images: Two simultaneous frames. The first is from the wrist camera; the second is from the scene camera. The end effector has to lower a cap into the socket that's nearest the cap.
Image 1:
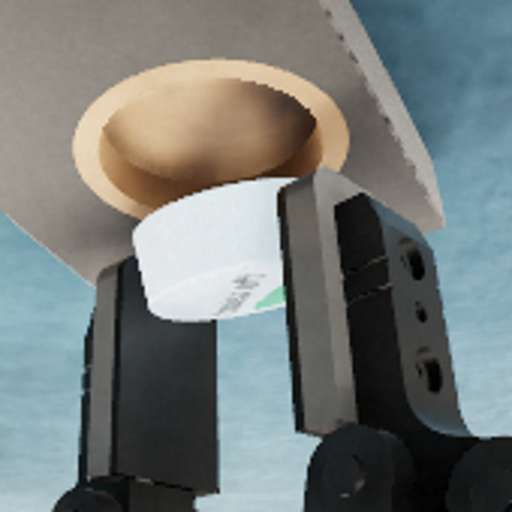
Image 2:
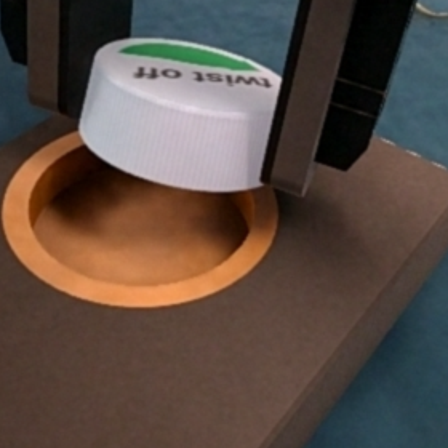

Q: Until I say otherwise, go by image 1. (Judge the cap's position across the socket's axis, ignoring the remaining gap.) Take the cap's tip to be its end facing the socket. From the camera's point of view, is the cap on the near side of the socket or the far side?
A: The far side.

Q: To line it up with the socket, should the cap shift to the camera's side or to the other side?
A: the camera's side

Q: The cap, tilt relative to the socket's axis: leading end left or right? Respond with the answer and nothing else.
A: Left

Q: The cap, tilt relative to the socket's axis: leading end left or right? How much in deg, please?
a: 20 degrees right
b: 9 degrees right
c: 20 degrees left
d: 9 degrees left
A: d
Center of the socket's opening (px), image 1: (211, 154)
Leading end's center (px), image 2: (182, 143)
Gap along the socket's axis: 7 mm
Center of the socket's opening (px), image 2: (143, 202)
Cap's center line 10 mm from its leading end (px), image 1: (248, 278)
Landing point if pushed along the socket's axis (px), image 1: (233, 184)
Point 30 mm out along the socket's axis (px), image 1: (217, 326)
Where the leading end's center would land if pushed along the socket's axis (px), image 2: (180, 176)
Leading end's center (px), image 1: (235, 219)

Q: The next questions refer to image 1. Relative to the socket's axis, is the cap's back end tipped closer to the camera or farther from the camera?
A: Farther

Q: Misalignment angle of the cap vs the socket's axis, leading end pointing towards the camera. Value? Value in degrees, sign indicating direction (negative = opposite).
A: 15
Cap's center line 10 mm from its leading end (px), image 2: (194, 86)
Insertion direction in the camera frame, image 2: [-0.11, 0.78, 0.61]

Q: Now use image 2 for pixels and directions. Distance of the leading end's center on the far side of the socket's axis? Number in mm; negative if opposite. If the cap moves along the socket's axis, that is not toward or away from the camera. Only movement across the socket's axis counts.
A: 7

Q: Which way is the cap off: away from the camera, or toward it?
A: away
